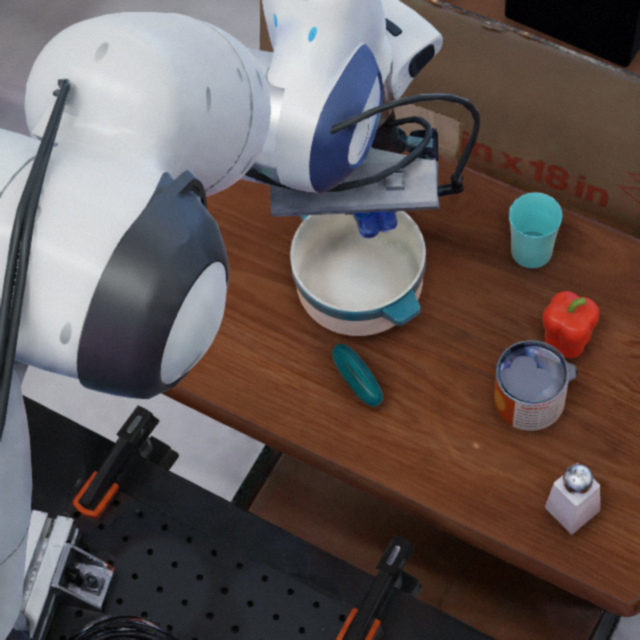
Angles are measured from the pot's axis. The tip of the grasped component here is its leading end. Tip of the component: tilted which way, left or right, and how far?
5° to the right
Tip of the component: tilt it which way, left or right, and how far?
5° to the left
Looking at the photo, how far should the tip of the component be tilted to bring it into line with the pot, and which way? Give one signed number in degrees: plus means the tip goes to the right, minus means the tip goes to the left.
-5°
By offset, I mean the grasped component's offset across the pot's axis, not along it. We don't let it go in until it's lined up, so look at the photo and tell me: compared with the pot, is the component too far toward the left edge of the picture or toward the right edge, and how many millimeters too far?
Toward the right edge, 18.1 mm
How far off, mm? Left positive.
-18.1 mm
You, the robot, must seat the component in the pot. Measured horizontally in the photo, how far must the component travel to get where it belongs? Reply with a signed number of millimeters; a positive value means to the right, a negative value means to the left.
-18.1 mm
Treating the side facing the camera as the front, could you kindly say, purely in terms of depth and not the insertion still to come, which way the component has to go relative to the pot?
Toward the front
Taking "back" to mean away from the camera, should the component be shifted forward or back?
forward
